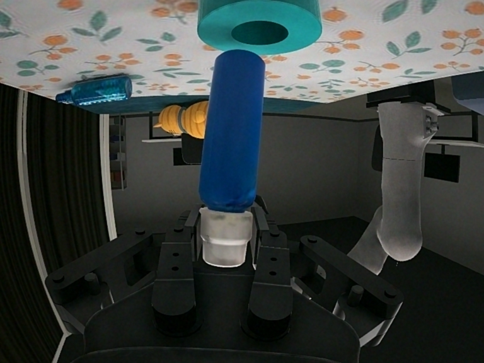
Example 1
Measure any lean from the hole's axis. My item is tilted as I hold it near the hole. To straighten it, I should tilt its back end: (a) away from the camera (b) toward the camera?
a

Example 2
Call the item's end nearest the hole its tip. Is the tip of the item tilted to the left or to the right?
The tip is tilted to the right.

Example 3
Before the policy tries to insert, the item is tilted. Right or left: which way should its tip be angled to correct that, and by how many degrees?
Left, 5 degrees

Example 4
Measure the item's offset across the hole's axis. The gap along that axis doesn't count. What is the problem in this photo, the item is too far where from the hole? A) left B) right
A

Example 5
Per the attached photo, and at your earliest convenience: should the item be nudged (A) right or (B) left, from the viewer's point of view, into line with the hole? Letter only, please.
A
